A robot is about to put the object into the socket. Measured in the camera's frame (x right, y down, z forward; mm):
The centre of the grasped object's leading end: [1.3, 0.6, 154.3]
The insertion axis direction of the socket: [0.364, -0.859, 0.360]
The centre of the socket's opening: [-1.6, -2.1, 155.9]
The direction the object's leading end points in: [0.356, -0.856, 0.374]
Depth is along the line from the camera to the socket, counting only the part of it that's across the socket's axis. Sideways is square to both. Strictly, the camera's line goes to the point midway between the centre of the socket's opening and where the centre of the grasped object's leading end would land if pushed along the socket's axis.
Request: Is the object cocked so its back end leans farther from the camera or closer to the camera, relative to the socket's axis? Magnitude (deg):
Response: Closer, 1 degree

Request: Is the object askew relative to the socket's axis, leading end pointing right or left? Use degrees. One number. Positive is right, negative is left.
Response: 0

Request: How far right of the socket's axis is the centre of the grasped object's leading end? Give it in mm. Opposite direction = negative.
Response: +3.7

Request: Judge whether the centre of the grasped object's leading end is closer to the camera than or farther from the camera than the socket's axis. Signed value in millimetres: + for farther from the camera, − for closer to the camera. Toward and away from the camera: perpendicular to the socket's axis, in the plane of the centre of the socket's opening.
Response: -1.1
